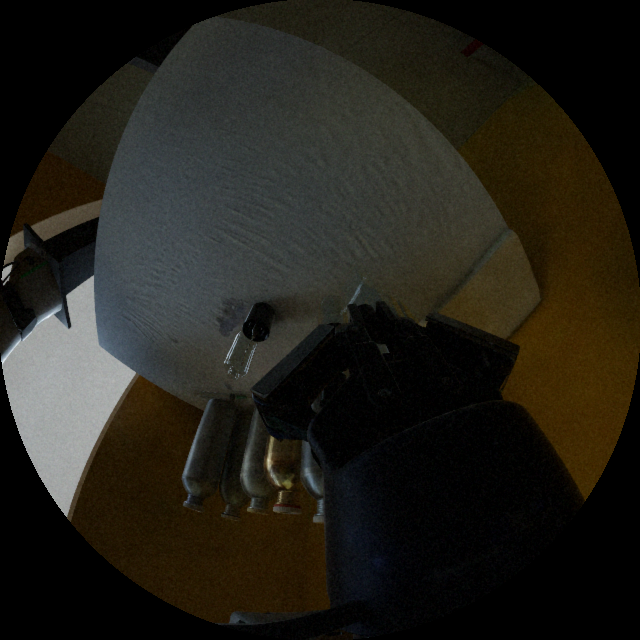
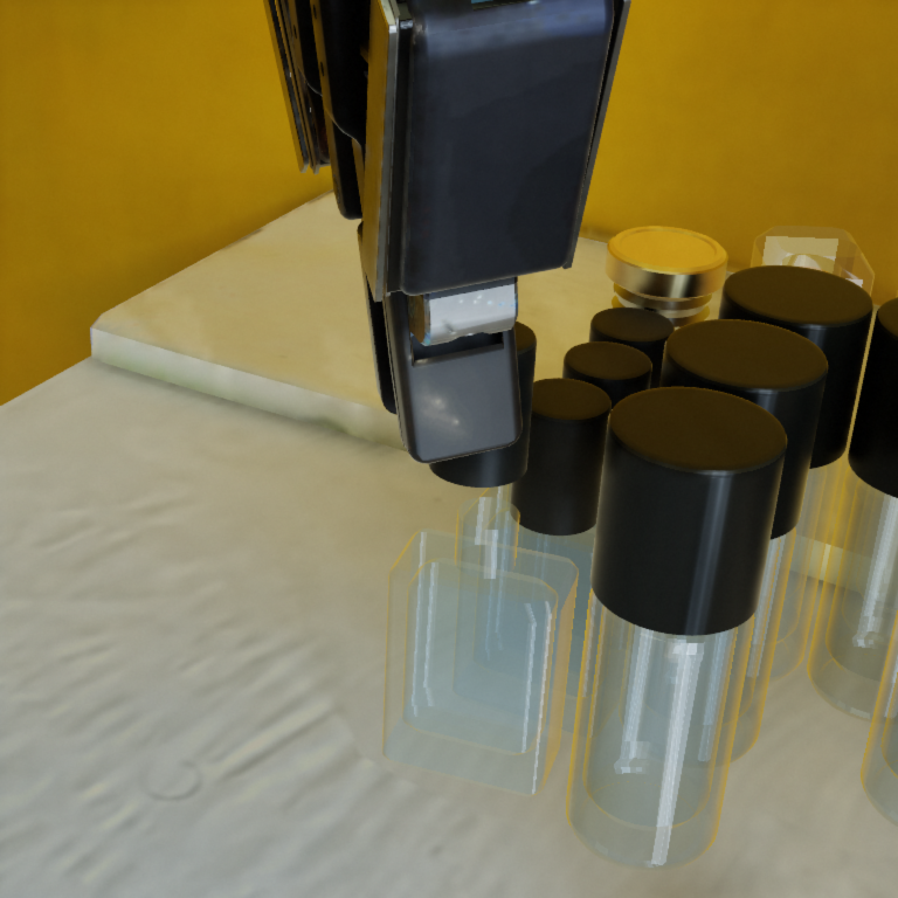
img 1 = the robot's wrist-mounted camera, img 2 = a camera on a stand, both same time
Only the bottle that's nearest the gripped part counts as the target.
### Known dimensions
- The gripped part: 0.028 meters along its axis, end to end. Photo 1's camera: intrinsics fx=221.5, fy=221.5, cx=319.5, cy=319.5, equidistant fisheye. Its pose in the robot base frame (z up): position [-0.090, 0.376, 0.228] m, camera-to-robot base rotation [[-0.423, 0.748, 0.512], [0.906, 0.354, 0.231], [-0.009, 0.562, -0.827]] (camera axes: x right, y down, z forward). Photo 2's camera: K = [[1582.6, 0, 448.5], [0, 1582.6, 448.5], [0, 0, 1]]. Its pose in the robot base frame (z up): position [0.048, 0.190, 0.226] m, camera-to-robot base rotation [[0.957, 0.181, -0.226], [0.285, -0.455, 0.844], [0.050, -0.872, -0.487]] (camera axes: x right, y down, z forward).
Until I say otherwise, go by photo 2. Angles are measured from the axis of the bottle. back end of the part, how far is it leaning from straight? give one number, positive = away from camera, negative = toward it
+2°
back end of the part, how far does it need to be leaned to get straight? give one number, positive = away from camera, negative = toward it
-2°
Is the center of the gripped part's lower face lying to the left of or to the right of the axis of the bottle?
Left
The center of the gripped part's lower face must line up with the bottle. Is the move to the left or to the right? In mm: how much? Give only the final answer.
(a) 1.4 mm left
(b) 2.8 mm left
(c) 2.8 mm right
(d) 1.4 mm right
c
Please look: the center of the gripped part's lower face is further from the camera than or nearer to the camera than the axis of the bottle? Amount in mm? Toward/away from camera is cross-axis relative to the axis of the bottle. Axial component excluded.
Nearer, 2.0 mm
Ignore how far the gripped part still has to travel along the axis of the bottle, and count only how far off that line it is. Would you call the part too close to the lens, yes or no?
Yes
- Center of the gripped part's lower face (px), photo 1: (363, 314)
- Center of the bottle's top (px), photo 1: (362, 309)
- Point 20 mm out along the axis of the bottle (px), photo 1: (366, 322)
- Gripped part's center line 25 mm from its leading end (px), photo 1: (369, 332)
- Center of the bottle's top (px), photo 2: (488, 513)
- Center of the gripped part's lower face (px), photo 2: (477, 464)
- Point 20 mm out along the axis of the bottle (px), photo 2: (495, 424)
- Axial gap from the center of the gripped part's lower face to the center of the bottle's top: 12.2 mm
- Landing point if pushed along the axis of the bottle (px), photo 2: (474, 517)
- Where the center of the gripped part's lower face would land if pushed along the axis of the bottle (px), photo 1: (361, 306)
